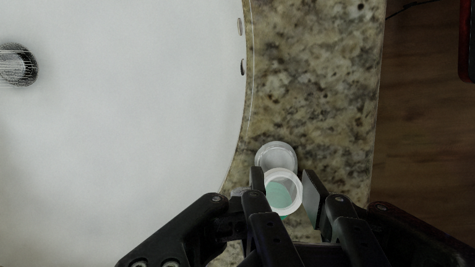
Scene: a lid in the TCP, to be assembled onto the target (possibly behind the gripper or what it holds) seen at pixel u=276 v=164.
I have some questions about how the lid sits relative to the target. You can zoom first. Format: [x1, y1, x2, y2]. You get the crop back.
[220, 110, 340, 230]
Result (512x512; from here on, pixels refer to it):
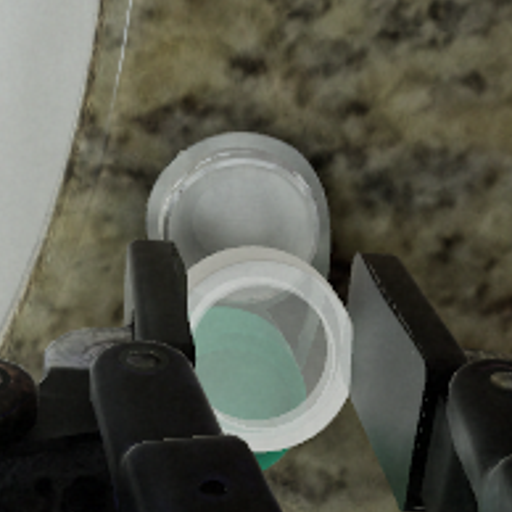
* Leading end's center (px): (251, 343)
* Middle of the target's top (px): (241, 233)
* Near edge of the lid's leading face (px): (218, 252)
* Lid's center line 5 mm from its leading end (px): (256, 350)
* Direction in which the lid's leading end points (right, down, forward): [0.00, -0.01, 1.00]
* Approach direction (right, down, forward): [0.00, -0.28, 0.96]
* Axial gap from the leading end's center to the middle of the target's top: 12 mm
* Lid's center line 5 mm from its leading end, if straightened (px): (256, 358)
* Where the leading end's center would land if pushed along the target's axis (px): (241, 309)
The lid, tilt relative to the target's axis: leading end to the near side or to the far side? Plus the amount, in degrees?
Far side, 15°
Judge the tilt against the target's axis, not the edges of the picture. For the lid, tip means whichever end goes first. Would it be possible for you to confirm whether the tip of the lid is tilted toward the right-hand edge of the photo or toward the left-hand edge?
It is tilted toward the left-hand edge.
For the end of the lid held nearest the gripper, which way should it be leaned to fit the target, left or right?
left
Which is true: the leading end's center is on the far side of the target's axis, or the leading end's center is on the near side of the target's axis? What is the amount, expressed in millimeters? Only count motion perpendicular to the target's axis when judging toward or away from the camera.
Far side, 14 mm
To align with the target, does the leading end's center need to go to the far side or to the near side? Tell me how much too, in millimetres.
Near side, 14 mm
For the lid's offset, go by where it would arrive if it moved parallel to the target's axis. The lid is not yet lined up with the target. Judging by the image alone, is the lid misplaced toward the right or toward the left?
Toward the left
